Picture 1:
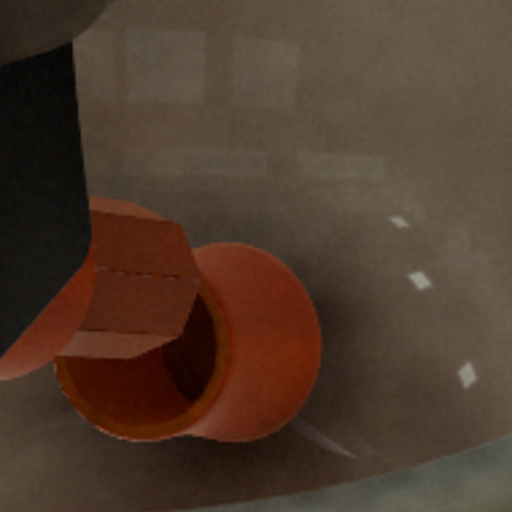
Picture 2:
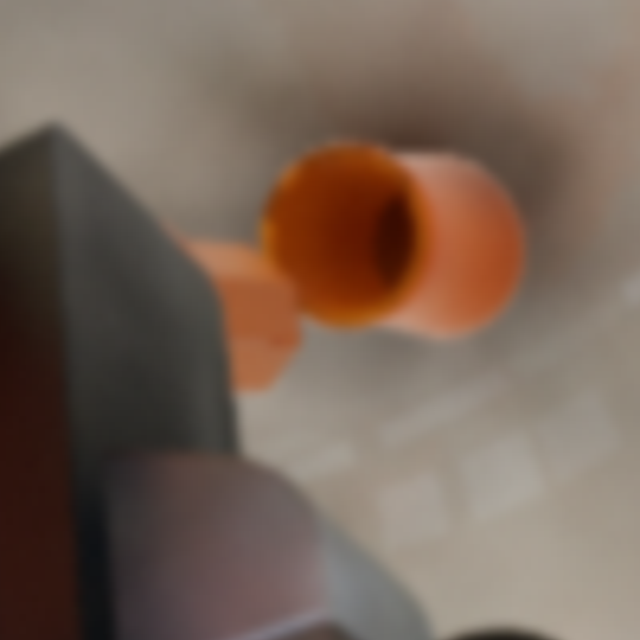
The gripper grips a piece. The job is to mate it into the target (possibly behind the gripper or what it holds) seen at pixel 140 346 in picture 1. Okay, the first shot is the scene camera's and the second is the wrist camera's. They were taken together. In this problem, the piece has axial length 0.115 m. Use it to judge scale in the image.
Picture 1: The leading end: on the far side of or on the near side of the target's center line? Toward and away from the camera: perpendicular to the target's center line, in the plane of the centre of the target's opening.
near side
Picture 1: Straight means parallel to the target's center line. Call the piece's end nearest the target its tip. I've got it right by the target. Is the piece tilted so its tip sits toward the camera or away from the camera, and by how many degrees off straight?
Tip toward the camera, 3.7°
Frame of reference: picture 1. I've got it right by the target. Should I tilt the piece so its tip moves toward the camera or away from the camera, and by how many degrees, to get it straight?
Tip away from the camera, 3.7°
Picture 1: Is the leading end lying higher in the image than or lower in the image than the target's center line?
higher
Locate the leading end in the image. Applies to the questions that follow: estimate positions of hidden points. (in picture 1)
(129, 280)
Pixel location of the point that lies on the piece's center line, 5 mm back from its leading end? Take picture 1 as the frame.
(105, 278)
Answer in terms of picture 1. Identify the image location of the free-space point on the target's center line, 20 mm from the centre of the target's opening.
(61, 349)
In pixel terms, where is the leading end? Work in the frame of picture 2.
(230, 322)
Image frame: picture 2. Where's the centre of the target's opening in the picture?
(342, 235)
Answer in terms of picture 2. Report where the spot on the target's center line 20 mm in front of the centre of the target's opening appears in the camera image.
(255, 226)
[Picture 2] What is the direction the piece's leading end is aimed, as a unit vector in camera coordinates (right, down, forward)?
[0.45, -0.03, 0.89]
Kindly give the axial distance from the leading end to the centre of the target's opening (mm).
20
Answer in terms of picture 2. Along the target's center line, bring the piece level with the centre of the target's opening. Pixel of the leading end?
(320, 322)
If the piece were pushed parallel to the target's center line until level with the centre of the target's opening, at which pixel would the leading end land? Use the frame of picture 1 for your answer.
(204, 281)
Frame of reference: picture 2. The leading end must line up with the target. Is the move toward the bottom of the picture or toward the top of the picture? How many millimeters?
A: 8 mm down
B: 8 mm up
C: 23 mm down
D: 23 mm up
B
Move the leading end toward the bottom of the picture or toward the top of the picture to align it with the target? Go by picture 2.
up
